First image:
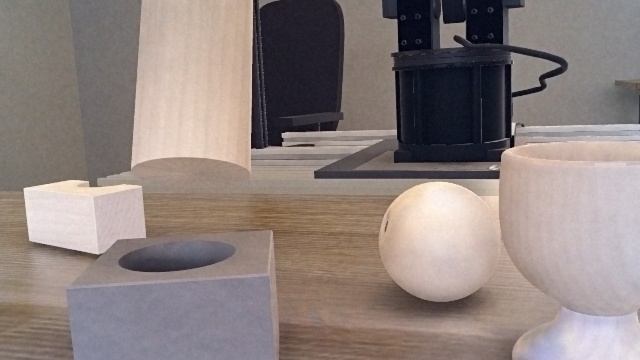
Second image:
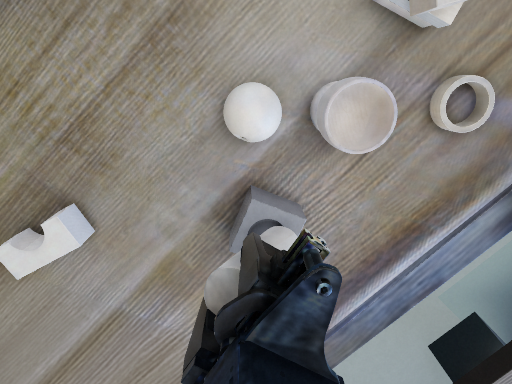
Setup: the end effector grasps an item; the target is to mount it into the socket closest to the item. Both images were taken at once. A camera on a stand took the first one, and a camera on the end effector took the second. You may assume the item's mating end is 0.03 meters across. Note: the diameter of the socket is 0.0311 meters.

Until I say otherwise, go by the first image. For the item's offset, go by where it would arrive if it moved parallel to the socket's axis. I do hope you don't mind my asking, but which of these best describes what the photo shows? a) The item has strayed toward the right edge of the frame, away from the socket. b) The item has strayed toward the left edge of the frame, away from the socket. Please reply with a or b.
a

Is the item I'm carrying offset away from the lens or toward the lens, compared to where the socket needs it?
It's offset toward the lens.

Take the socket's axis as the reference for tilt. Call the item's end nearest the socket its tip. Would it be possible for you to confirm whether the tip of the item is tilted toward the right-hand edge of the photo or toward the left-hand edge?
It is tilted toward the left-hand edge.

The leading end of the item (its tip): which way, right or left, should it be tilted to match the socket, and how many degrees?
Right, 7°

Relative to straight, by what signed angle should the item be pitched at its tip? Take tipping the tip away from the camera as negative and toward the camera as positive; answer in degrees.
-23°

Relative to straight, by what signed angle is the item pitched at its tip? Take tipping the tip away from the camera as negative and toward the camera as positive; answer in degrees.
+23°

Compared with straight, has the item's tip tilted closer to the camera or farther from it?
Closer to the camera.
